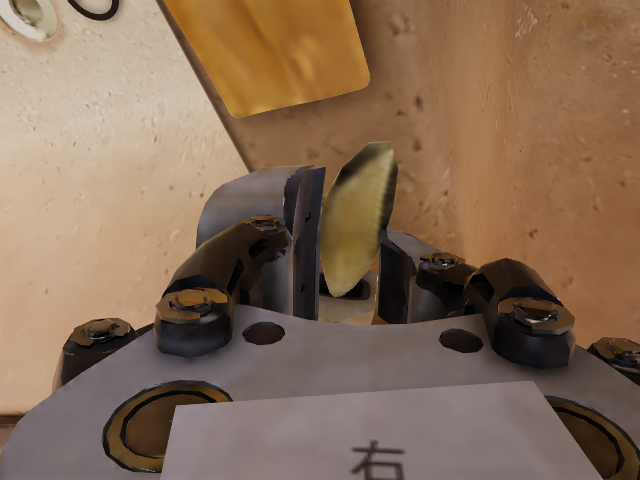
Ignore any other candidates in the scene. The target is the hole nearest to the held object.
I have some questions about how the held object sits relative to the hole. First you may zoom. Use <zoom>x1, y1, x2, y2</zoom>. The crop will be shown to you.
<zoom>240, 130, 470, 360</zoom>
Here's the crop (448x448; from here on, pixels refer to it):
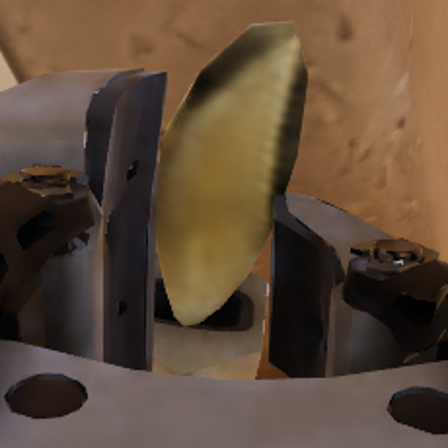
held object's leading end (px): (186, 323)
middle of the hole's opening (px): (191, 303)
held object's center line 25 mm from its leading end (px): (217, 216)
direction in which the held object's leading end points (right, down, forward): [-0.16, 0.71, 0.69]
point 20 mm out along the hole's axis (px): (203, 227)
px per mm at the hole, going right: 5.9
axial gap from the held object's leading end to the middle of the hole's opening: 1.6 mm
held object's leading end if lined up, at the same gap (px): (192, 298)
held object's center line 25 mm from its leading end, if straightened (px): (201, 224)
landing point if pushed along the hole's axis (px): (185, 328)

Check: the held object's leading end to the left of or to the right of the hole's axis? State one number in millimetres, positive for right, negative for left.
-0.4

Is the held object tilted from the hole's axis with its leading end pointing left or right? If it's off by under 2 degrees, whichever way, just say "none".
left

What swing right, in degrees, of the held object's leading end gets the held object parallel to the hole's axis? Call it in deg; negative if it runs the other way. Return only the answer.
5

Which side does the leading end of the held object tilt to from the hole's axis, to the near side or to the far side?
near side

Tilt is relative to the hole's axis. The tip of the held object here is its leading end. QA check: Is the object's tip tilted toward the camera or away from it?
The tip is tilted 5° toward the camera.

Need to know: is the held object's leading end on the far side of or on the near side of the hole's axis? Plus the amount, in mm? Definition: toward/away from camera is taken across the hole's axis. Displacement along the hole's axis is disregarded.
5.2 mm to the near side

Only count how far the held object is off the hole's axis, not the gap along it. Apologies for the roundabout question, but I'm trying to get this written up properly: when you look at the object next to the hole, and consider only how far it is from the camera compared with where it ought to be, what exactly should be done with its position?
Move it farther from the camera
